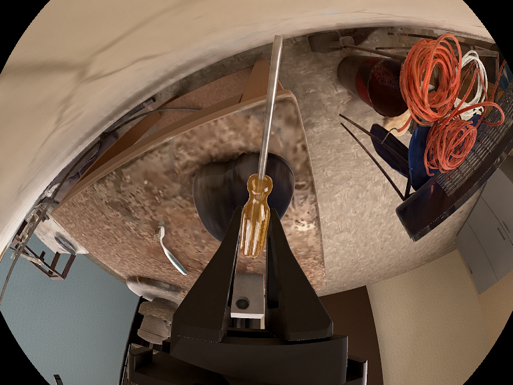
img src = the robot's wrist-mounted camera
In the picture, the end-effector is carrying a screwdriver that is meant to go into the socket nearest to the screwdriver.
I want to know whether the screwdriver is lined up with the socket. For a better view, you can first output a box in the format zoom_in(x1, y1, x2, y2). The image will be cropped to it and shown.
zoom_in(200, 190, 350, 340)
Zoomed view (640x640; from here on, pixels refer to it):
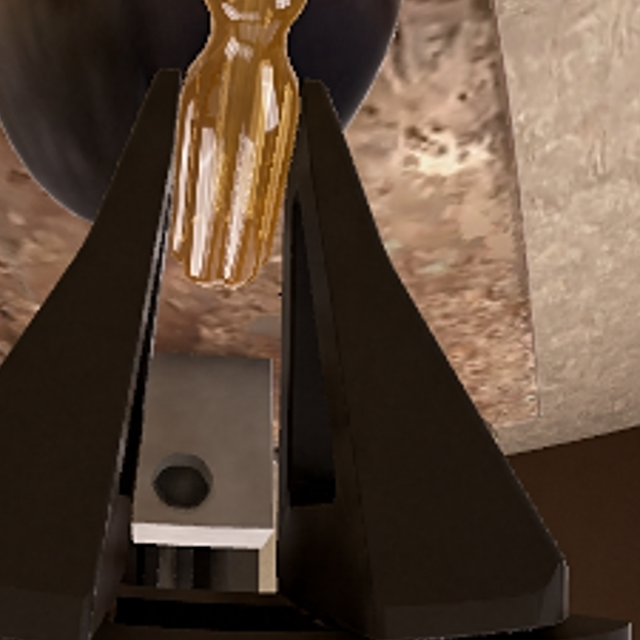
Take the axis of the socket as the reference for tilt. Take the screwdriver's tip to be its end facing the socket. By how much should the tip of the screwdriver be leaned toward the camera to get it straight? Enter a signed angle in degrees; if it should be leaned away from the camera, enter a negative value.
-4°
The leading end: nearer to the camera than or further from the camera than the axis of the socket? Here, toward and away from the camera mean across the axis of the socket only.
further
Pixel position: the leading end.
(218, 260)
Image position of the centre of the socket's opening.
(182, 480)
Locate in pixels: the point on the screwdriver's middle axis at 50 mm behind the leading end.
(246, 46)
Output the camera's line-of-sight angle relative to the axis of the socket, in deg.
16°
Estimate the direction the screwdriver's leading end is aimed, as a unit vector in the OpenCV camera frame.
[-0.09, 0.79, 0.61]
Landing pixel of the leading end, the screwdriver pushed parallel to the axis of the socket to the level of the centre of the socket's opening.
(182, 476)
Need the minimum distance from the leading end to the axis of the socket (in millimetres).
1.5 mm
